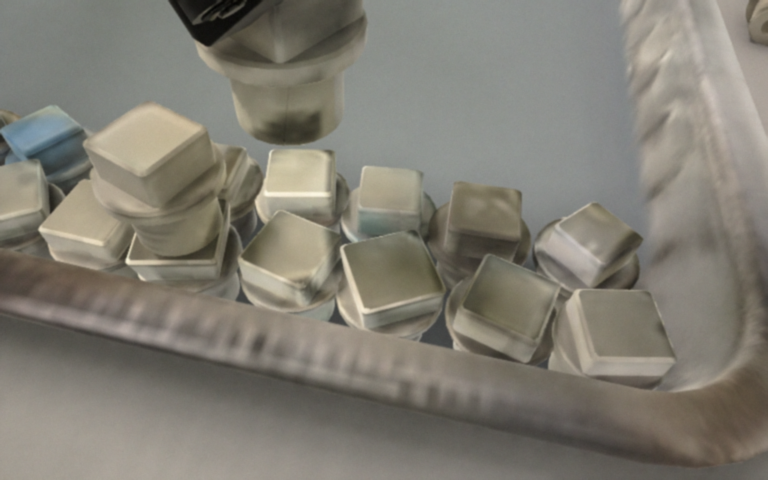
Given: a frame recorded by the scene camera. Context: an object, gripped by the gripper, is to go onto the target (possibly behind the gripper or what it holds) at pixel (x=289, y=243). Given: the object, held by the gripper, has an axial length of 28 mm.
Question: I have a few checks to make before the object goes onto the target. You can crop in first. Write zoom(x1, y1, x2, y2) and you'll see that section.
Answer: zoom(0, 0, 470, 470)
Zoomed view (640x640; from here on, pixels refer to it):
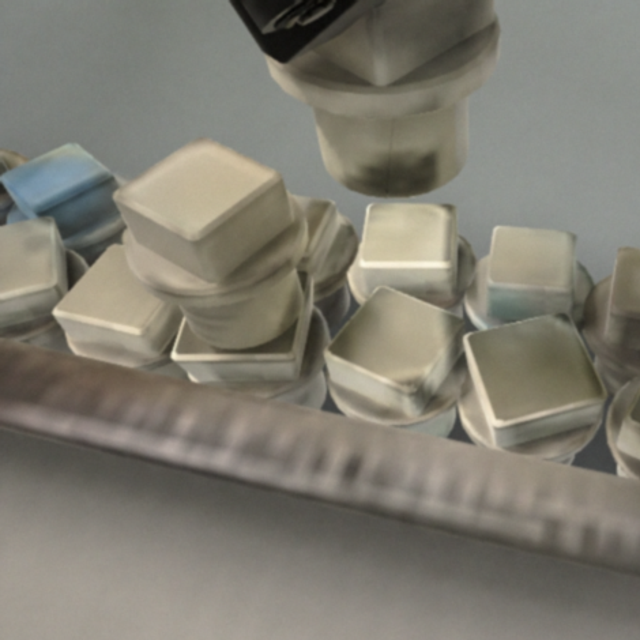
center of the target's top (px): [394, 331]
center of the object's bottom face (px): [397, 155]
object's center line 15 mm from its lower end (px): [385, 55]
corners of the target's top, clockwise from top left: [379, 280], [466, 315], [412, 389], [319, 348]
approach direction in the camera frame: [-0.04, 0.64, 0.77]
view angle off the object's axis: 52°
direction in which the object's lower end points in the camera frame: [-0.05, 0.62, 0.78]
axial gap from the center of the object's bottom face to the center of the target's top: 36.7 mm
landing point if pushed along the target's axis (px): [417, 327]

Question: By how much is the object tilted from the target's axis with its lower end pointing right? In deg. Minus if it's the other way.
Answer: 0

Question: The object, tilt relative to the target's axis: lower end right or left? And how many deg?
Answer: 0°

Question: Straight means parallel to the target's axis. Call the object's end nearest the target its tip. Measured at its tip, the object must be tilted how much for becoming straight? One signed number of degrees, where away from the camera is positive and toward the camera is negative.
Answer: -2°
